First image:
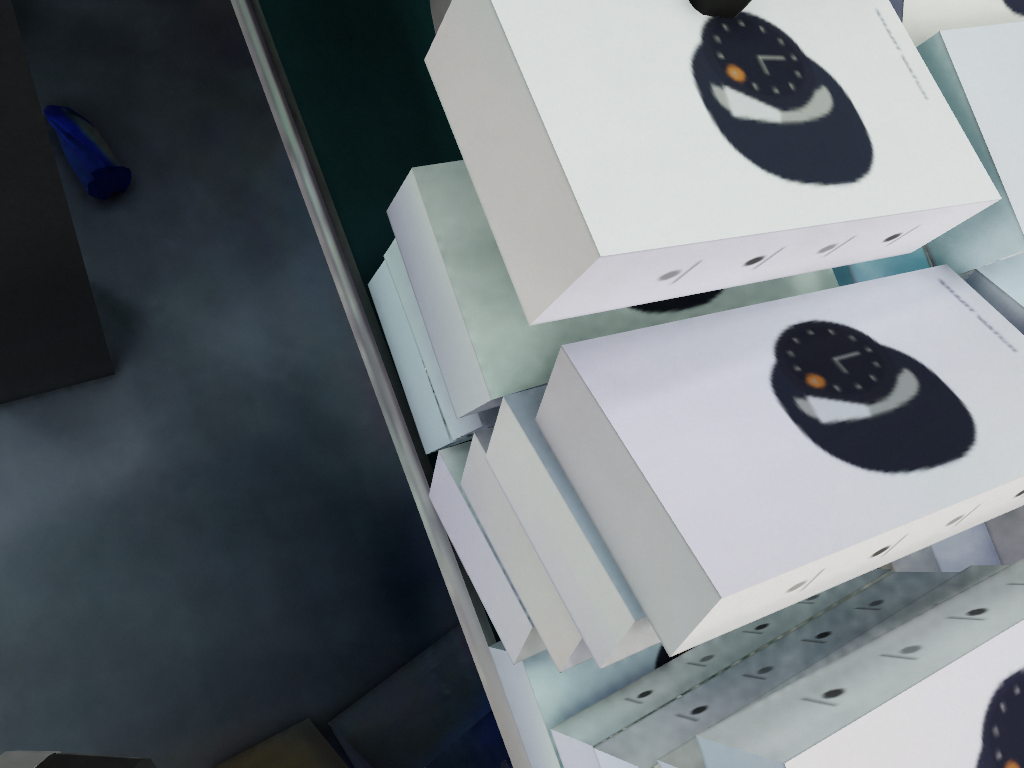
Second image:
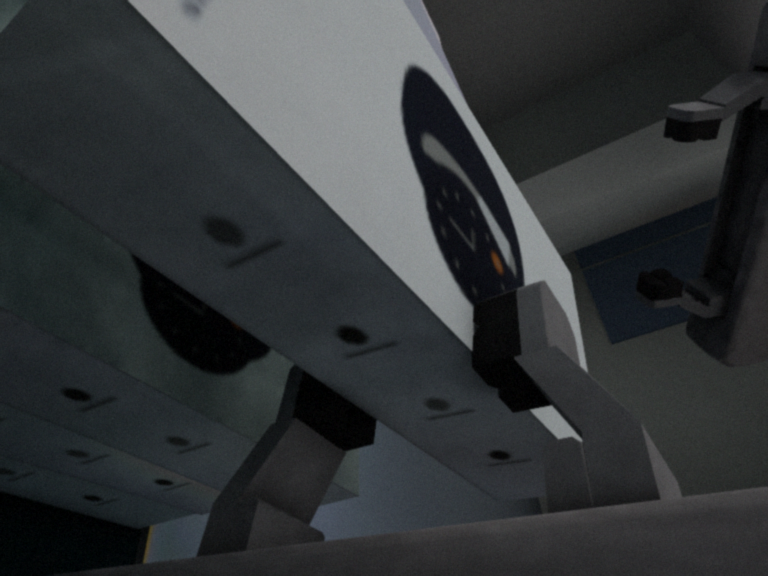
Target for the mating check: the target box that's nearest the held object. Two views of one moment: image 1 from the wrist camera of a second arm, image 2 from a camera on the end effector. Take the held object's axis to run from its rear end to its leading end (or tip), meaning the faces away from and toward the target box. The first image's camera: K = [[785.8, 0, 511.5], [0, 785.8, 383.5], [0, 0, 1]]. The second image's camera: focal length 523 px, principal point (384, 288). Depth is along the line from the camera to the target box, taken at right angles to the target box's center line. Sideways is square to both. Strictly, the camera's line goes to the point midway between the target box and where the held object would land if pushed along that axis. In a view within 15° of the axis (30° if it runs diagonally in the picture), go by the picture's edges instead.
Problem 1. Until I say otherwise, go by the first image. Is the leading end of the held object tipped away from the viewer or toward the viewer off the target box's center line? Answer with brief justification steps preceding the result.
If it were straight, the held object would be seen about 46° from end-on
It's seen about 54° from end-on
Its rear end leans 54 - 46 = 8° away from the viewer, so its leading end points toward the viewer
=> Toward
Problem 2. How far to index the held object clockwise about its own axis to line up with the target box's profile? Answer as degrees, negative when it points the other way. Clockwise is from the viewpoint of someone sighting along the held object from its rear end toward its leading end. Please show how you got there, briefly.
Across its leading end, its midline runs from (650, 64) to (753, 282)
Matched to the target box, that would run from (646, 64) to (757, 282)
So it's rolled about 2° clockwise
=> -2
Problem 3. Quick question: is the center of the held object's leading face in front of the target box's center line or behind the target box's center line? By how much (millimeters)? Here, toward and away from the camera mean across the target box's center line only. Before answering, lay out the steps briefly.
The first image: leading end at (700, 169), target box at (651, 237)
The second image: leading end at (358, 256), target box at (212, 279)
Let g be the gap along the axis, d the offset away from the first image's camera, and s the offset downward in the first image
s ≈ -8.7 mm
In the first image it looks 23.3 mm out along the axis: 0.65 g + 0.76 d + 0.02 s = 23.3
In the second image it looks 35.4 mm out along the axis: 0.81 g - 0.49 d + 0.33 s = 35.4
Solving: g = 43.5 mm, d = -6.3 mm
=> In front, 6.3 mm
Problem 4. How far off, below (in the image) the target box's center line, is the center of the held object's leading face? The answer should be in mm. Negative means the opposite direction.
-8.7
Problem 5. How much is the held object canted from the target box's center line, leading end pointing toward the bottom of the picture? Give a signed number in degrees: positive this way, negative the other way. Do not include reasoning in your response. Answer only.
+6
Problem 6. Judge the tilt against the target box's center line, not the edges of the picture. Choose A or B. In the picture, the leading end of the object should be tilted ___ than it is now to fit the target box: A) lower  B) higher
B
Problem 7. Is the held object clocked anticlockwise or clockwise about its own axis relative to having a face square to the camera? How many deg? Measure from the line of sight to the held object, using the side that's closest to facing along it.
Clockwise, 27°
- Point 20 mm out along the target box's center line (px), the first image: (683, 214)
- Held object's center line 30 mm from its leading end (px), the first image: (767, 104)
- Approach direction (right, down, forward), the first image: [-0.39, 0.21, 0.90]
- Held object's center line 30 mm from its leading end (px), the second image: (459, 215)
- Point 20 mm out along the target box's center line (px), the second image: (268, 253)
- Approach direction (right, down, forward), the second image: [-0.87, 0.35, 0.34]
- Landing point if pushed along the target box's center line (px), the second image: (230, 312)
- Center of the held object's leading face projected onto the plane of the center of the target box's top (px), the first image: (626, 225)
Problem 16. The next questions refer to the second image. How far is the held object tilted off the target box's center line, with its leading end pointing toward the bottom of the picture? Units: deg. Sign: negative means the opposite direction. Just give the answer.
-1
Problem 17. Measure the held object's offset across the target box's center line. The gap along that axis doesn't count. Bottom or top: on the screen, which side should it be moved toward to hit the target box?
top
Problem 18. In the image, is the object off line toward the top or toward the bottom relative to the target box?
Toward the bottom
